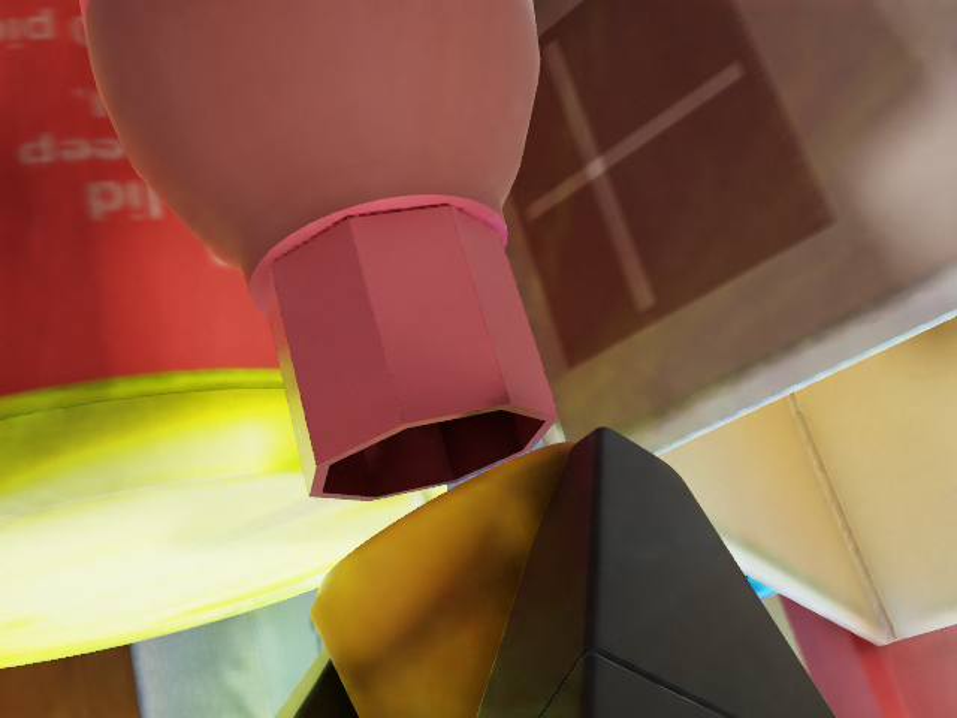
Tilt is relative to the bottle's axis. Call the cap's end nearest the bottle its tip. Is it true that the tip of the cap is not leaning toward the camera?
No

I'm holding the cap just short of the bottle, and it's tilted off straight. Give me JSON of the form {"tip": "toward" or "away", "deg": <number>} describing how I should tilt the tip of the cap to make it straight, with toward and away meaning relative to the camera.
{"tip": "away", "deg": 3}

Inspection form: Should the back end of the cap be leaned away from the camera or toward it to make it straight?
The back end should be leaned 3° toward the camera.

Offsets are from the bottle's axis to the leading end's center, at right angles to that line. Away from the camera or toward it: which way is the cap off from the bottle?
toward

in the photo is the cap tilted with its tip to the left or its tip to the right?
left

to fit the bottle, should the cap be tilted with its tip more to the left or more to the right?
right

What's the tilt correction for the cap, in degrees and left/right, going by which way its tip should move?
13° right
